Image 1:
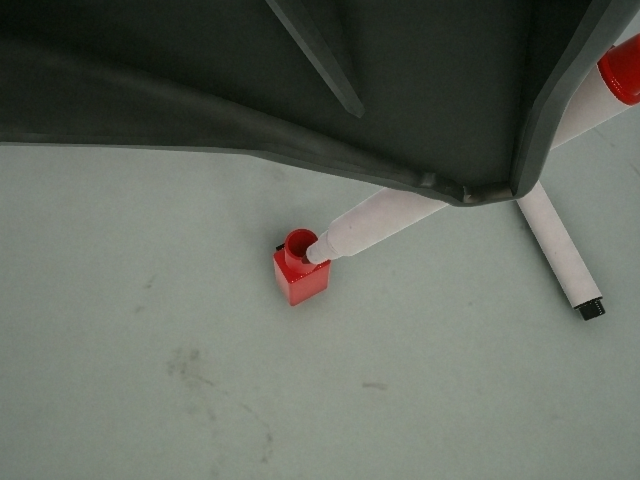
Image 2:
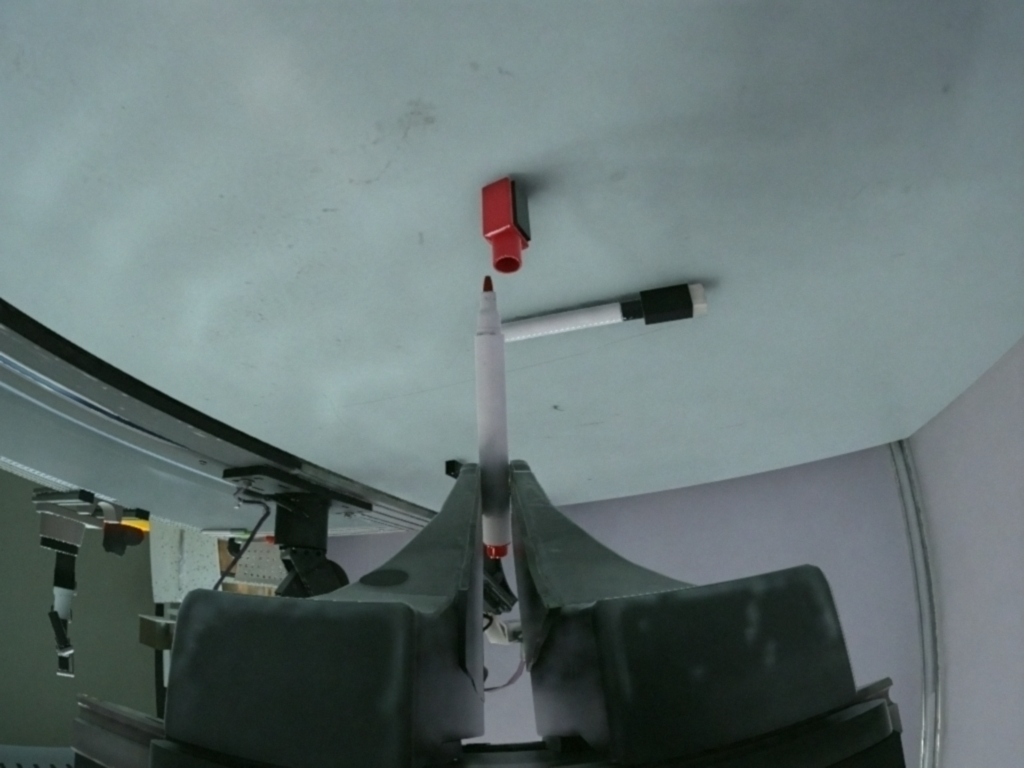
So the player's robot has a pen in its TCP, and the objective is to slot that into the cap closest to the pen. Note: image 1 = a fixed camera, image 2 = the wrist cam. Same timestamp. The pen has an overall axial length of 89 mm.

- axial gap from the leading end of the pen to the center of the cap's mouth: 0.004 m
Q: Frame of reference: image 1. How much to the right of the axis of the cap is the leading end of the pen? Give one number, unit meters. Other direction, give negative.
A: 0.000
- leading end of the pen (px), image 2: [487, 275]
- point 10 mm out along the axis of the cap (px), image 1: [301, 229]
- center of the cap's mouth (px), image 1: [302, 244]
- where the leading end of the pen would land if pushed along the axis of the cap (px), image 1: [303, 266]
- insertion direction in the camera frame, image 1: [-0.03, 0.39, 0.92]
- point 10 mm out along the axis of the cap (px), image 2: [508, 290]
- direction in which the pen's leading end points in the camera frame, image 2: [-0.03, -1.00, -0.08]
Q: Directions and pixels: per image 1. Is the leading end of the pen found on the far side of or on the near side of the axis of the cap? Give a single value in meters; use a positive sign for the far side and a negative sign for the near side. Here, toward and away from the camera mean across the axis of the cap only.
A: -0.006
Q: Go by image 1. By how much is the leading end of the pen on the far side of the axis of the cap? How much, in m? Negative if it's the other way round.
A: -0.006
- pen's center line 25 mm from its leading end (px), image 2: [490, 357]
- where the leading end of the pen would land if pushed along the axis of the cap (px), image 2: [487, 266]
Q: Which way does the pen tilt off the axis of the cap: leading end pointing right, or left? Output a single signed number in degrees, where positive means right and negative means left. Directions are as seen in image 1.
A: -30
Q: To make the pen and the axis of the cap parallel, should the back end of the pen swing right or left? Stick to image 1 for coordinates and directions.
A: left
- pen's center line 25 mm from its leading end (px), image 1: [361, 227]
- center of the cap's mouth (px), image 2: [507, 264]
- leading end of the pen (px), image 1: [303, 261]
